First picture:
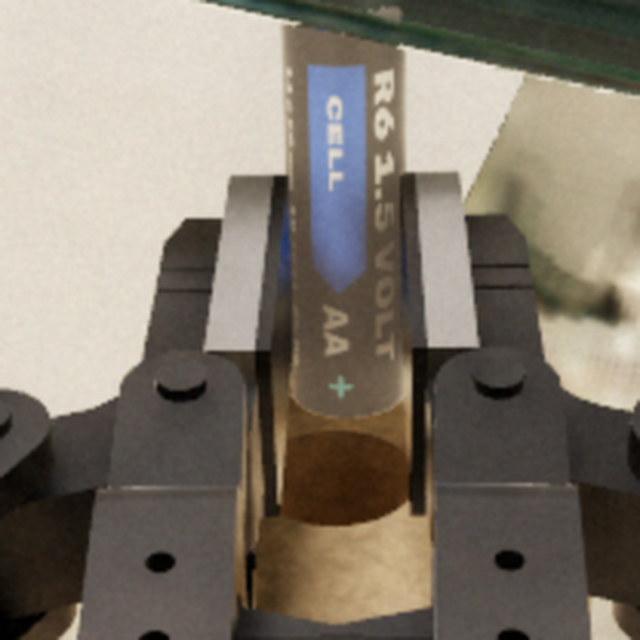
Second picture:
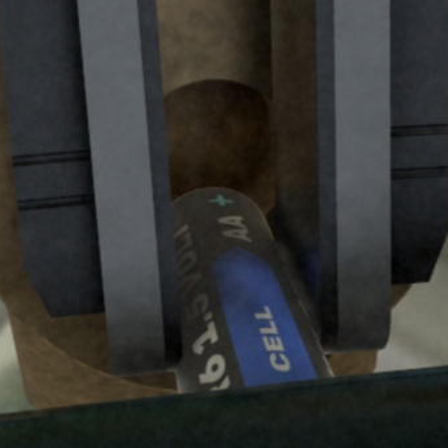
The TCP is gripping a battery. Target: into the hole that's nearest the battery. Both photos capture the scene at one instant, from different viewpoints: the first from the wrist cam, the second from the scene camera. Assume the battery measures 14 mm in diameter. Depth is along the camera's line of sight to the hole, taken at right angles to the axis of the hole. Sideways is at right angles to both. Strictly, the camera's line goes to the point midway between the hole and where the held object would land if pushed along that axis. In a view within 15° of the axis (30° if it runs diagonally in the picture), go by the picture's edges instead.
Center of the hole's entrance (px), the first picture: (335, 476)
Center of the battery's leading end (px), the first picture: (348, 402)
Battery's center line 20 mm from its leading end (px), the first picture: (346, 249)
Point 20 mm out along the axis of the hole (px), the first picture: (334, 335)
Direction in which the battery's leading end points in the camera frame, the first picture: [0.02, 0.89, 0.45]
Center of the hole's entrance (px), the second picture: (213, 158)
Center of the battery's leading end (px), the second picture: (209, 236)
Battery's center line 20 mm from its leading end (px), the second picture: (234, 319)
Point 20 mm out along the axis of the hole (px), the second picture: (236, 205)
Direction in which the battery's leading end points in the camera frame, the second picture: [-0.14, -0.37, 0.92]
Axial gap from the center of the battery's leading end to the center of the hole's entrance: 6 mm
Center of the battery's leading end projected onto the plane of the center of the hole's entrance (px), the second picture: (204, 222)
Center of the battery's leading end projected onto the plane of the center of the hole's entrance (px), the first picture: (348, 439)

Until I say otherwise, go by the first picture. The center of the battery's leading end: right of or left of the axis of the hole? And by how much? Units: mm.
2 mm right

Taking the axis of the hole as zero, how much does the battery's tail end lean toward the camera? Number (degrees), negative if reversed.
-7

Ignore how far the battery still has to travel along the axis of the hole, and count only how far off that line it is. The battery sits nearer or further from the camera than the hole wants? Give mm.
Further, 8 mm.

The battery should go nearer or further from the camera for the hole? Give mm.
Nearer, 8 mm.

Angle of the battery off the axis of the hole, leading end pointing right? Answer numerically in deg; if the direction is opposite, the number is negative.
1

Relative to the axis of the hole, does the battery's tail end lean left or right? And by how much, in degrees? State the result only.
1° left

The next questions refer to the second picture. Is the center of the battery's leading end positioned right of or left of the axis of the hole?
Left

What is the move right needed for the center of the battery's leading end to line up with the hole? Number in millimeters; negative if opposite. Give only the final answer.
4
